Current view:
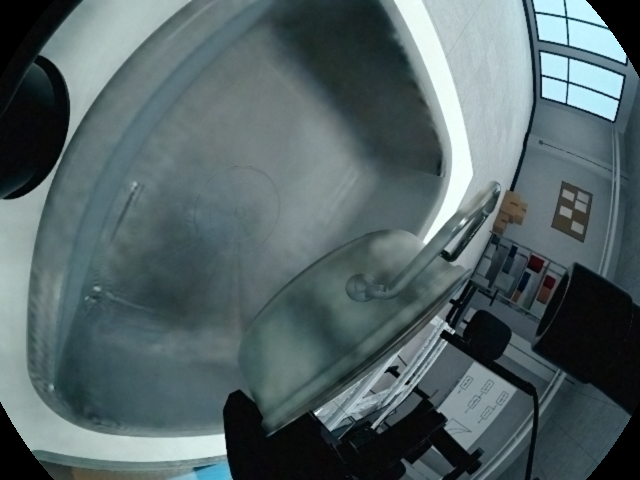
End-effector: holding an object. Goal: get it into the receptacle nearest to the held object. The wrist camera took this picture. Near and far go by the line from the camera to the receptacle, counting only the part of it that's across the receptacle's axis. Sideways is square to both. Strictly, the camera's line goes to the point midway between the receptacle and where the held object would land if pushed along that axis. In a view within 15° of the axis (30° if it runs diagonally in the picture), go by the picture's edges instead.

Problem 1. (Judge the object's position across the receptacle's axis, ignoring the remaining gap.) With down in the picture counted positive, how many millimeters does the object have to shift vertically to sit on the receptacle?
-3 mm
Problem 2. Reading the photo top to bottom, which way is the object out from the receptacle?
Toward the bottom
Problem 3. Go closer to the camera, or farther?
Closer.
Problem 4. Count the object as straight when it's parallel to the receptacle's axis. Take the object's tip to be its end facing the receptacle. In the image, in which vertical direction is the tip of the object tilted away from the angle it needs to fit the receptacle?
Up
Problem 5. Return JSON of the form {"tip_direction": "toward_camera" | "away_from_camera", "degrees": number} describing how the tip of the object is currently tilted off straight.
{"tip_direction": "toward_camera", "degrees": 12.7}
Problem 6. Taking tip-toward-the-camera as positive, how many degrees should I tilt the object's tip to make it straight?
-12.7 degrees
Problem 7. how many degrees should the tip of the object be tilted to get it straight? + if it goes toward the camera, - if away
-12.7°
